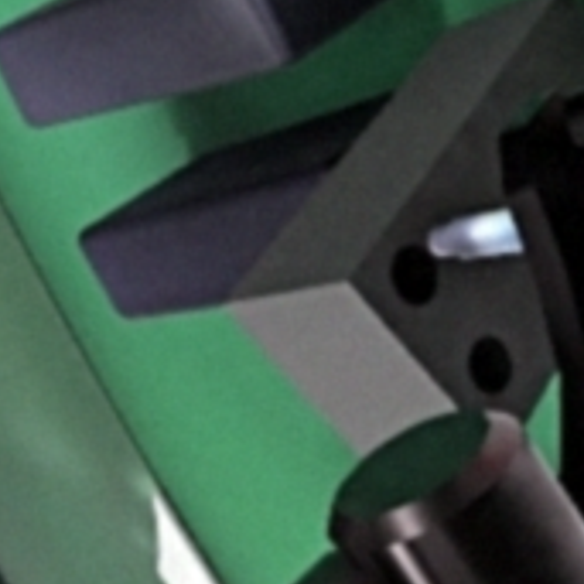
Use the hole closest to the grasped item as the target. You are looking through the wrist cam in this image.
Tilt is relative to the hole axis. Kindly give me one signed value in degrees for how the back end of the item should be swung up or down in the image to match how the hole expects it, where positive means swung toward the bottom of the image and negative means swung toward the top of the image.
-3°

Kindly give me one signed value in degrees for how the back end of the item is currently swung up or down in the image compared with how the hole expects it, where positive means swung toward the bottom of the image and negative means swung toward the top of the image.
+3°

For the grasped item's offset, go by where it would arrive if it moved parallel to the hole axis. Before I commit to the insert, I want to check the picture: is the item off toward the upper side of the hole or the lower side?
It's off toward the upper side in the picture.

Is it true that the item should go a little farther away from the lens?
No

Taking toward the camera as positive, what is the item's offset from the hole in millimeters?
-4 mm

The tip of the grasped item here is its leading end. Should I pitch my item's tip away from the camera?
No.
